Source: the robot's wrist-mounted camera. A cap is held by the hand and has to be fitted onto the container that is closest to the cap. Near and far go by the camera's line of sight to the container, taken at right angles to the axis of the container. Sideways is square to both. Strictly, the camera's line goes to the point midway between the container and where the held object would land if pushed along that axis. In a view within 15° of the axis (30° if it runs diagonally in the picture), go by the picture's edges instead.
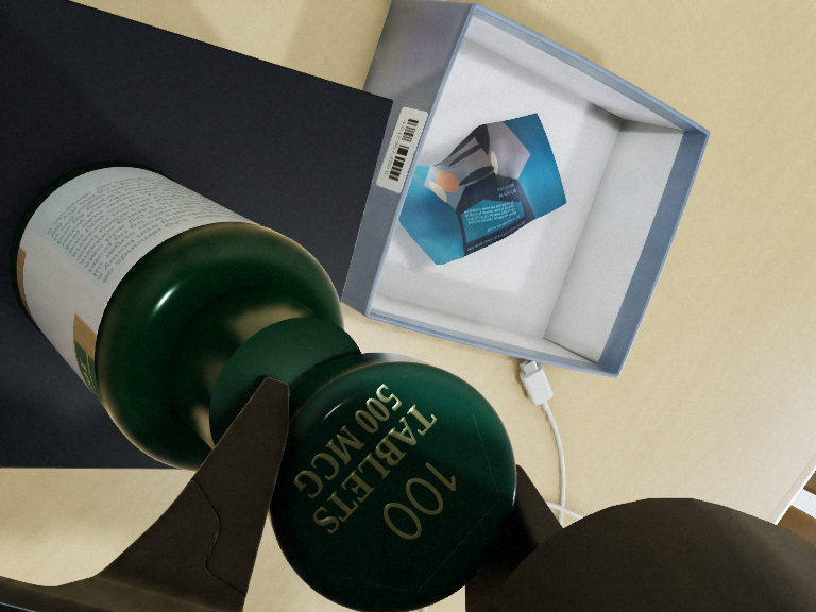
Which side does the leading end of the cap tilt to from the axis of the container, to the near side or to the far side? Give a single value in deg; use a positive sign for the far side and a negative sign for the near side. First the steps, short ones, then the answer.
If it were straight, the cap would be seen about 42° from end-on
It's seen about 19° from end-on
Its rear end leans 42 - 19 = 23° to the near side, so its leading end points to the far side
Final answer: 23

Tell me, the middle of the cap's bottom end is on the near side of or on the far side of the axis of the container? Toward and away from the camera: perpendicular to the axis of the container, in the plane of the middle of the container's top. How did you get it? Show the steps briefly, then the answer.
Leading end at (373, 465), container at (292, 400)
Gap along the axis ≈ 13.9 mm
Pushed straight on, it lands at (334, 433)
Its miss has a component of 53.2 px to the far side
Scale that way ≈ 4.41 px/mm
Offset = 53.2 / 4.41 = 12.1 mm
Final answer: Far side

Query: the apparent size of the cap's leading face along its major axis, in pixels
232 px

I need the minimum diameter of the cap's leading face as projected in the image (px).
217 px

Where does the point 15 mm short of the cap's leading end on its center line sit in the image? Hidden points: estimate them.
(395, 487)

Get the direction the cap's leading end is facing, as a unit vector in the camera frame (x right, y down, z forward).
[-0.26, -0.07, 0.96]

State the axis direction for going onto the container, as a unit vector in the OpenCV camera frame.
[-0.56, -0.29, 0.78]
